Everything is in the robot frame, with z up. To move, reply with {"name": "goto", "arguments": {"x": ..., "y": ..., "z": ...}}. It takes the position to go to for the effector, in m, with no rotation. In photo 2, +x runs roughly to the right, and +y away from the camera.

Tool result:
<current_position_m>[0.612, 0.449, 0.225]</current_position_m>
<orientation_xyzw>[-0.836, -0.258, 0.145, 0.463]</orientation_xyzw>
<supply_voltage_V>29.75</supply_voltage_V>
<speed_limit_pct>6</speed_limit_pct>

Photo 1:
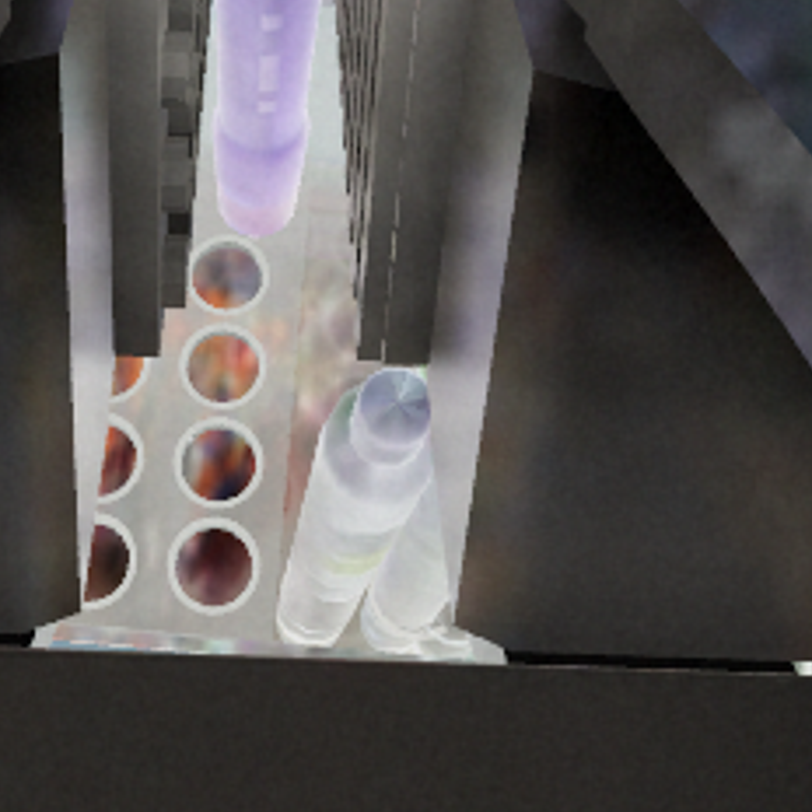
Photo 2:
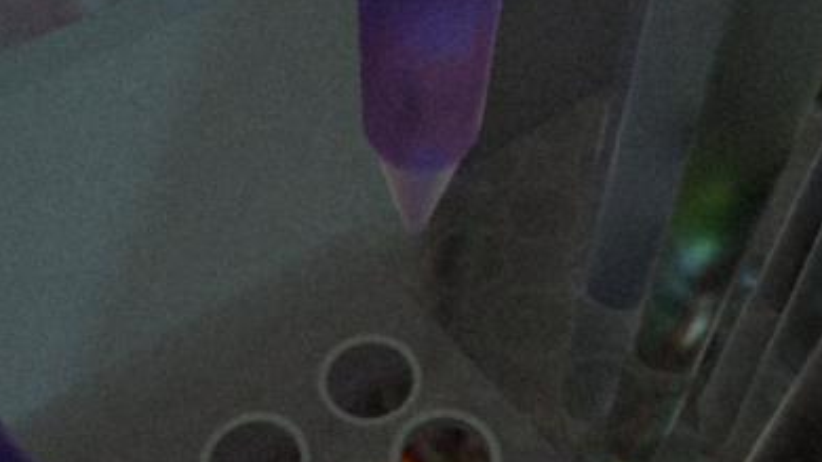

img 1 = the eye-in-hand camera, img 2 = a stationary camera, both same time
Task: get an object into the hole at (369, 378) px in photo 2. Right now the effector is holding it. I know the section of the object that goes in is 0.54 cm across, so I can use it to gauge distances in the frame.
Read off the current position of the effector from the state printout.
[0.612, 0.449, 0.225]
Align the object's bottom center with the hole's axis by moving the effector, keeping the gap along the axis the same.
{"name": "goto", "arguments": {"x": 0.606, "y": 0.451, "z": 0.225}}
